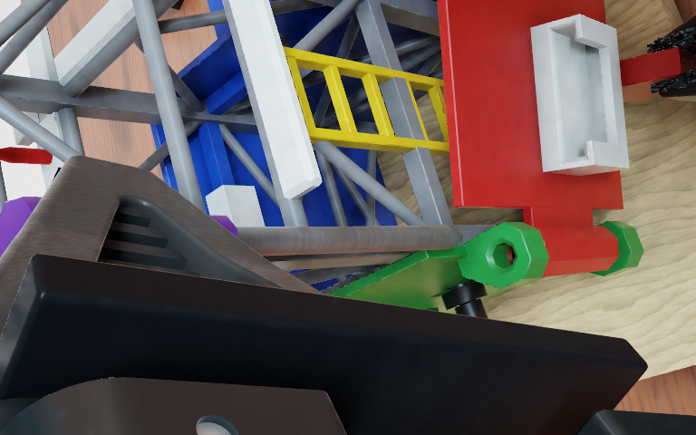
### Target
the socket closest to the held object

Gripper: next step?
Move the held object 5.3 mm down in the image and 8.2 mm towards the camera. Then guide it straight in.
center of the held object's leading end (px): [460, 237]
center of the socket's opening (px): [501, 255]
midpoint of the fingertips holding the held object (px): [84, 232]
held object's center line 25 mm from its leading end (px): [400, 238]
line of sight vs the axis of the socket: 31.7°
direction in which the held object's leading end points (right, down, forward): [0.68, 0.01, 0.73]
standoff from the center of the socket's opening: 6.5 mm
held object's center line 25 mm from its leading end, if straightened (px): [402, 239]
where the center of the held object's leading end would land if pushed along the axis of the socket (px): [474, 237]
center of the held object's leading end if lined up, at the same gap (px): [487, 256]
